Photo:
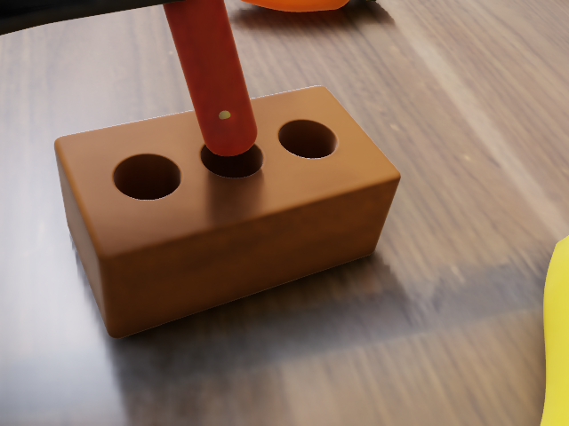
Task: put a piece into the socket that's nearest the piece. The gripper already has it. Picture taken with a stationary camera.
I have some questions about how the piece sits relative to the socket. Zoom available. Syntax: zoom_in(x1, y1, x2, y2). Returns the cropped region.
zoom_in(120, 0, 390, 270)
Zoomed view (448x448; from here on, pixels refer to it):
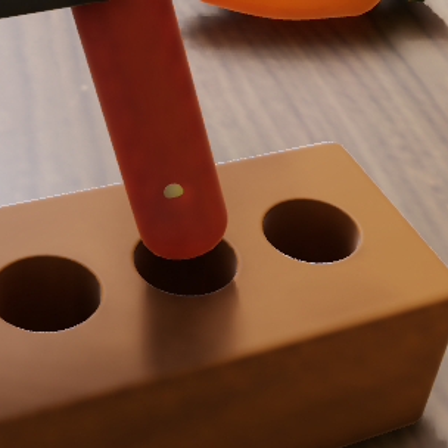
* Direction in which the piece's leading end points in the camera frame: [0.13, 0.61, 0.78]
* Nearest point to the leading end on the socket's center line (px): [187, 240]

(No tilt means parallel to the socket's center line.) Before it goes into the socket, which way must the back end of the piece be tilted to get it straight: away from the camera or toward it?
The back end must be tilted 6° away from the camera.

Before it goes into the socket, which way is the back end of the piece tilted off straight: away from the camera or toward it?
The back end is tilted 6° toward the camera.
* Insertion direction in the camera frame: [-0.12, 0.68, 0.72]

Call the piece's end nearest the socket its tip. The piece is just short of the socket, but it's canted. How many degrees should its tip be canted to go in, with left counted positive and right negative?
+15°

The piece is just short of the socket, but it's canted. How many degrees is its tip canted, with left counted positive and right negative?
-15°
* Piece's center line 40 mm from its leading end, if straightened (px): [204, 53]
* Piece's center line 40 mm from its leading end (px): [139, 68]
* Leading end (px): [188, 242]
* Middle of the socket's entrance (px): [186, 259]
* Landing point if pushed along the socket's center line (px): [187, 260]
